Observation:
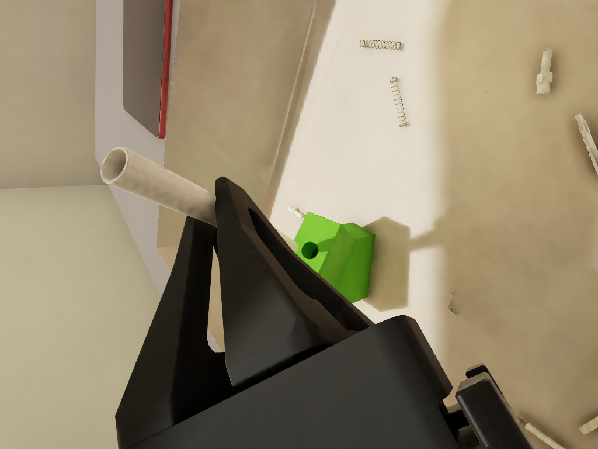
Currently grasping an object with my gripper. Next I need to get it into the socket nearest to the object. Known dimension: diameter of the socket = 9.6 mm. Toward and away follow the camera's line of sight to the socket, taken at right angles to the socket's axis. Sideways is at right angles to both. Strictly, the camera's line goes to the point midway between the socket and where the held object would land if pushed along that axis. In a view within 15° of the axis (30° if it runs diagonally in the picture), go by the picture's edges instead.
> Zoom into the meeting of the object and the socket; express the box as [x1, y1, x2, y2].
[260, 190, 360, 290]
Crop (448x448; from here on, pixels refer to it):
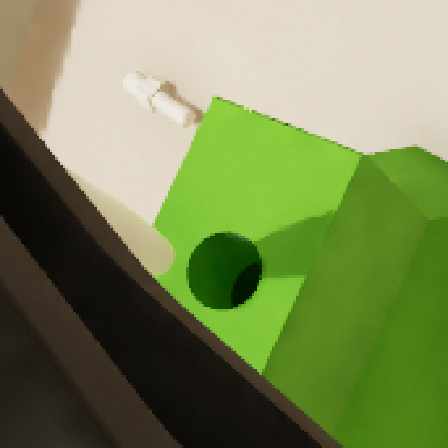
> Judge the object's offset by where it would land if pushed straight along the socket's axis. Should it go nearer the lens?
Yes
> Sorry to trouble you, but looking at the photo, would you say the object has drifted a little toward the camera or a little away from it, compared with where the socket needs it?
away
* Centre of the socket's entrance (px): [224, 270]
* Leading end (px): [157, 257]
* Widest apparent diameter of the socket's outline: 81 px
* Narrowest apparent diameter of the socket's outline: 74 px
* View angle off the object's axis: 28.5 deg
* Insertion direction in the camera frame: [0.37, 0.27, 0.89]
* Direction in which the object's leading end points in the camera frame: [0.42, 0.26, 0.87]
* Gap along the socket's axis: 10 mm
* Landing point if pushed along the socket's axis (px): [188, 274]
